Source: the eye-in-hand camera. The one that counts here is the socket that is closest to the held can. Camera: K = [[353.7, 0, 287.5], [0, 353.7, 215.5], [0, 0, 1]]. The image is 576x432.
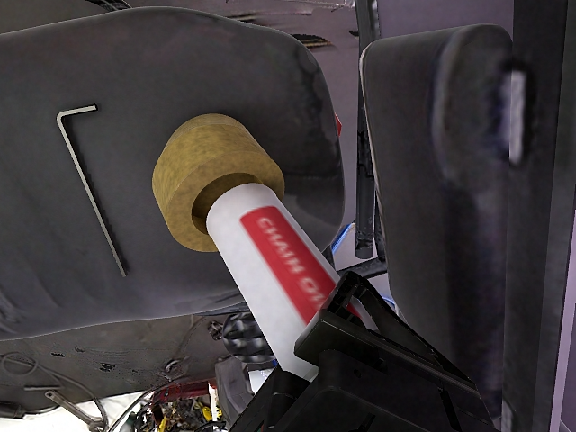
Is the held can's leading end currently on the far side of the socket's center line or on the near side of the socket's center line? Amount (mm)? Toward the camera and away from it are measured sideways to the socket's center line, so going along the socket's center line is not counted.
Far side, 9.2 mm
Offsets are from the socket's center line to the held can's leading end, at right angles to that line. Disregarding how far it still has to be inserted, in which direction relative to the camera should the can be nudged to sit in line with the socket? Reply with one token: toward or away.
toward
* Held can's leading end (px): (242, 214)
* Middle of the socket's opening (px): (230, 206)
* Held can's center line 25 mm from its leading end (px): (258, 238)
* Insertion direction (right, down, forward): [-0.49, -0.62, 0.62]
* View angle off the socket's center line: 45.1 degrees
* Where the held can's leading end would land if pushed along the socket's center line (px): (240, 211)
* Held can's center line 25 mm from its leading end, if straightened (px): (258, 238)
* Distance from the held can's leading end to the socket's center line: 10.0 mm
